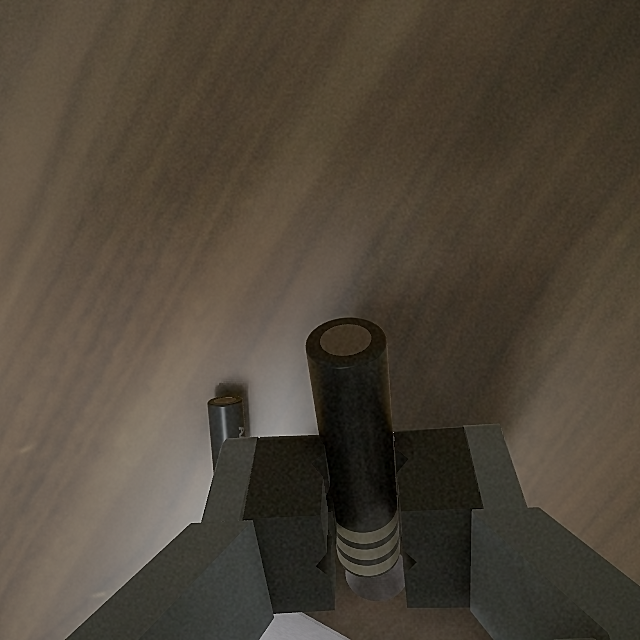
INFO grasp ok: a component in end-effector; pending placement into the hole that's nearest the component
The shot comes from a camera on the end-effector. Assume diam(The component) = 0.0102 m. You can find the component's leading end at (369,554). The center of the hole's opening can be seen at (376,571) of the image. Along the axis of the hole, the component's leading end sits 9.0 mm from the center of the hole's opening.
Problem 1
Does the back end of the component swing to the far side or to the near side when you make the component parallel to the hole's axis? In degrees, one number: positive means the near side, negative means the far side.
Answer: 0
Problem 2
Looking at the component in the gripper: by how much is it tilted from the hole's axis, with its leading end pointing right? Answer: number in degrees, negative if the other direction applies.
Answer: 1
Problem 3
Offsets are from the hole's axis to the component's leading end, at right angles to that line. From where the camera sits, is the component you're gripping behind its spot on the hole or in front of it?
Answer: In front
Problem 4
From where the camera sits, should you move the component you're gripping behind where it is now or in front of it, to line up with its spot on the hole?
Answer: Behind
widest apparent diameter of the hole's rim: 63 px
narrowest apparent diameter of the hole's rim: 56 px
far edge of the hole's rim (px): (374,544)
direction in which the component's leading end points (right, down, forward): [0.11, 0.81, 0.57]
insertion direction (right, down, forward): [0.09, 0.81, 0.57]
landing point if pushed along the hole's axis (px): (371,586)
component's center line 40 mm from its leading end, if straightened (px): (354,366)
